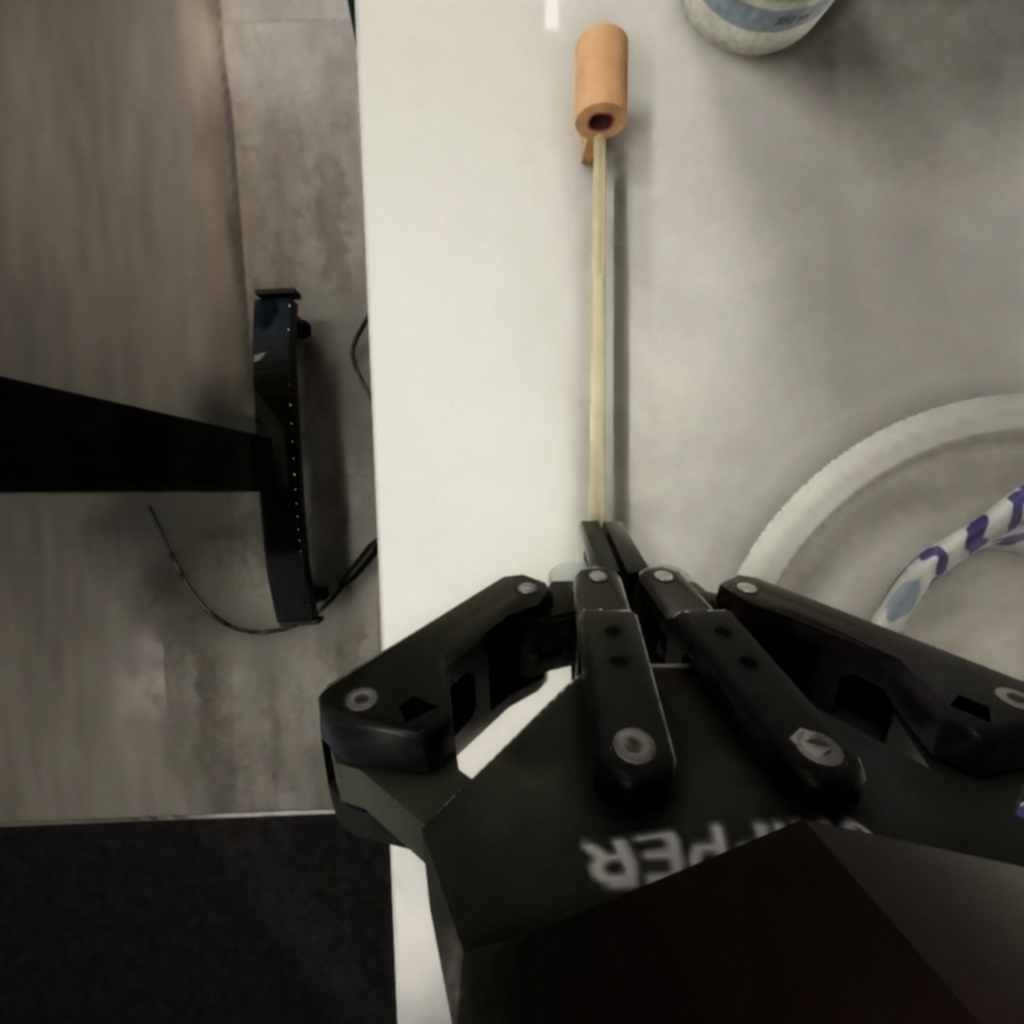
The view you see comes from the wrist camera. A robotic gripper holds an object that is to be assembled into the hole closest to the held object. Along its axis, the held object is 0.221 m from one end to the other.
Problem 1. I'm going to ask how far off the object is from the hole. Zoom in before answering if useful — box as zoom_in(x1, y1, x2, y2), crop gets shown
zoom_in(530, 100, 670, 240)
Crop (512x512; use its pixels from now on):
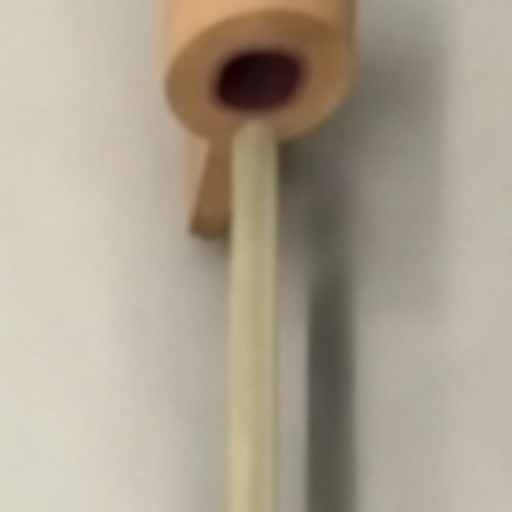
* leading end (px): (255, 132)
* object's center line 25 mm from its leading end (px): (253, 404)
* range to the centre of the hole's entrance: 21.2 cm
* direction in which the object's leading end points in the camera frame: [0.00, -1.00, -0.02]
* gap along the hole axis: 2.2 mm
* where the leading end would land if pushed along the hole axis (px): (256, 108)
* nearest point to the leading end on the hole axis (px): (257, 105)

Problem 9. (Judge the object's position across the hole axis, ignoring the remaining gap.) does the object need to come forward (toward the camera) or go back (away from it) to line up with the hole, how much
forward, 3.4 mm

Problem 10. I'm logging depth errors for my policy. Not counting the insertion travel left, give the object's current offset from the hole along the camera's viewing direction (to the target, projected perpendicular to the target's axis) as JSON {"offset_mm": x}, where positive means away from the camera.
{"offset_mm": 3.4}

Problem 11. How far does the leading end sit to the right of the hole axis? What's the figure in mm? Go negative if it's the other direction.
-0.2

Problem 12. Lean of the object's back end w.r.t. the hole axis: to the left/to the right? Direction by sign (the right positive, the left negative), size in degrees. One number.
0

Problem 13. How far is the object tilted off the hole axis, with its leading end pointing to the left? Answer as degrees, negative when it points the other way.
0

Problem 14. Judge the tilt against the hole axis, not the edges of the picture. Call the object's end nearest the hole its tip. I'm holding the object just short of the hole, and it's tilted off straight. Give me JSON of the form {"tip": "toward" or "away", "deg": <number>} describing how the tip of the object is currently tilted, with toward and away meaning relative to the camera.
{"tip": "away", "deg": 2}
